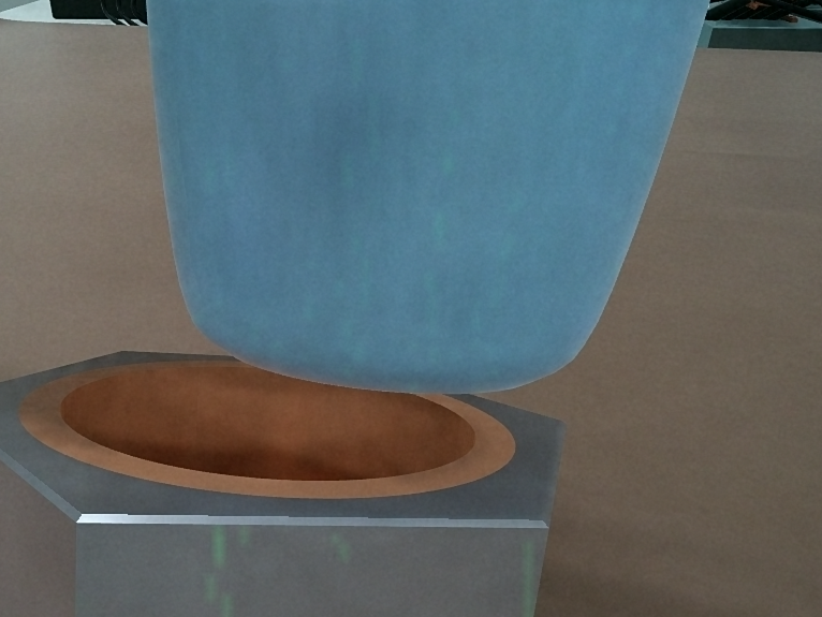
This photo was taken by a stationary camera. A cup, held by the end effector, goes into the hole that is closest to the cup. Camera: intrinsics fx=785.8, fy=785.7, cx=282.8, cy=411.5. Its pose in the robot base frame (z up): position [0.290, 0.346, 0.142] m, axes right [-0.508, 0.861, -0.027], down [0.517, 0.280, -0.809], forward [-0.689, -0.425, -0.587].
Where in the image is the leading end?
[376, 358]
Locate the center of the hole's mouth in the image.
[269, 410]
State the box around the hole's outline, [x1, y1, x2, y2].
[61, 366, 474, 480]
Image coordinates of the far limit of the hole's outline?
[283, 369]
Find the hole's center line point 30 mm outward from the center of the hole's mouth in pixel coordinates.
[283, 221]
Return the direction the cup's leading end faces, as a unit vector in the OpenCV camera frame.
[-0.07, 0.96, 0.26]
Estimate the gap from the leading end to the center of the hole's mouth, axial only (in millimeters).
11.5
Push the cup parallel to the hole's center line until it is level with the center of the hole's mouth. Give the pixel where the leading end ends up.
[368, 432]
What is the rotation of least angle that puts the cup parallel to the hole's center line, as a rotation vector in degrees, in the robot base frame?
[0, 0, 0]
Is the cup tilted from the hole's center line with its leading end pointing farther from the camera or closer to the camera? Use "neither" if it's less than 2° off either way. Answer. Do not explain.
neither
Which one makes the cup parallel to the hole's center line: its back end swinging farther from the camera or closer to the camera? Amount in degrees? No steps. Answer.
0°
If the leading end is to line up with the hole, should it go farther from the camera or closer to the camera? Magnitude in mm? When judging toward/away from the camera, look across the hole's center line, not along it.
7.8 mm farther
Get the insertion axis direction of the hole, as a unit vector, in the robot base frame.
[0.36, 0.09, -0.93]
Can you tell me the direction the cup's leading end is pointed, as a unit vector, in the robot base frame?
[0.36, 0.10, -0.93]
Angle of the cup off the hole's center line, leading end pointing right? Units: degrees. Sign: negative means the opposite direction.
0
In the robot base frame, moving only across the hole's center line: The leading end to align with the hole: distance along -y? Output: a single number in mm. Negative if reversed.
17.5
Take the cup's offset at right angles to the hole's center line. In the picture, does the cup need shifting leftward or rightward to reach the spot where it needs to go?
It needs shifting leftward.
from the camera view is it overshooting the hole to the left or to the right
to the right
